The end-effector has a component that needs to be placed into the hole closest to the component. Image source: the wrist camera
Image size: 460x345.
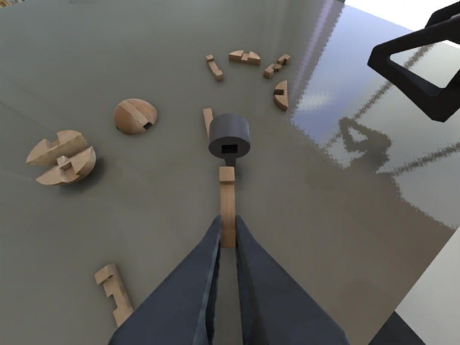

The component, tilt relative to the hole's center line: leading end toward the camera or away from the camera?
toward
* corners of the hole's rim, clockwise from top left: (220, 145), (237, 144), (237, 153), (221, 153)
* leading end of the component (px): (226, 166)
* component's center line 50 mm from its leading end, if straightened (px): (227, 236)

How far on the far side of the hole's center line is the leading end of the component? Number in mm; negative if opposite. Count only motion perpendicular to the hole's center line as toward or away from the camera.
0.2
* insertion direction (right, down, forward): [-0.02, -0.91, 0.41]
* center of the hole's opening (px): (229, 149)

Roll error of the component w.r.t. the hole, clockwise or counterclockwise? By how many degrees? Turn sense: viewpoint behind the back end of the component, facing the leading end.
Hard to tell from this view: somewhere between 28.0° clockwise and 3.0° counterclockwise. I'd look again from closer, or from another side.
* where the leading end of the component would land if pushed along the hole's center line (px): (226, 149)
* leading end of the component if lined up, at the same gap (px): (229, 166)

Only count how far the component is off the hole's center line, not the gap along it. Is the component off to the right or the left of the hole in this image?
The left

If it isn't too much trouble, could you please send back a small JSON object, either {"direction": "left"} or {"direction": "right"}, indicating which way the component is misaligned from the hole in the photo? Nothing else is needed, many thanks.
{"direction": "left"}

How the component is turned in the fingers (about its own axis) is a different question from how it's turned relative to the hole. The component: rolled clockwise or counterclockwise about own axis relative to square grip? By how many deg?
Hard to tell from this view: somewhere between 25.0° clockwise and 7.0° counterclockwise. A closer look or another angle would help.
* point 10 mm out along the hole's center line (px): (229, 160)
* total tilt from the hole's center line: 14.2°
